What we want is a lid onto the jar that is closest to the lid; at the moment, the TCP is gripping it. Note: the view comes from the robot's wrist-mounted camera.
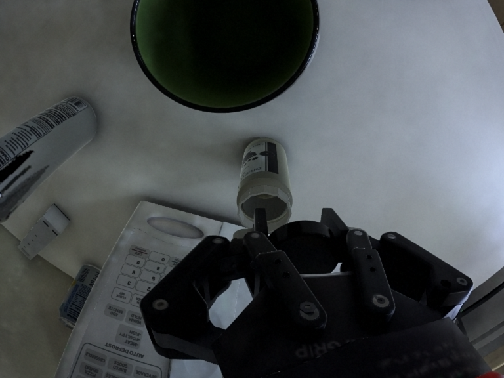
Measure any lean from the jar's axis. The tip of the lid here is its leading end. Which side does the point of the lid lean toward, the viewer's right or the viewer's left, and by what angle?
The viewer's left, 3.6°

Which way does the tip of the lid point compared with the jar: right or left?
Left

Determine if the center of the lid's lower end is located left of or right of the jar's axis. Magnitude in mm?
21.6 mm right

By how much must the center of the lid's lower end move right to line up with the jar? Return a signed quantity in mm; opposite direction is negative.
-21.6

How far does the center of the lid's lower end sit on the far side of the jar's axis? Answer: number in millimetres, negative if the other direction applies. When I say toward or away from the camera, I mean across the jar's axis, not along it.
-0.6

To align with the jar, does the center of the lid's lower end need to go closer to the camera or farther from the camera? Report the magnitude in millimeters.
0.6 mm farther

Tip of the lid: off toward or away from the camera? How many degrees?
Away, 4.5°
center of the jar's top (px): (264, 214)
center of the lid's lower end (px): (299, 249)
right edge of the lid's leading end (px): (335, 244)
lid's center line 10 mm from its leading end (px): (302, 261)
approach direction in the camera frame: [0.05, -0.57, 0.82]
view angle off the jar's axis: 40.5 degrees
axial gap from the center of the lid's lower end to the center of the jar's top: 35.5 mm
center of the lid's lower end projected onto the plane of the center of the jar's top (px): (294, 211)
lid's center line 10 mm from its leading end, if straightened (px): (301, 262)
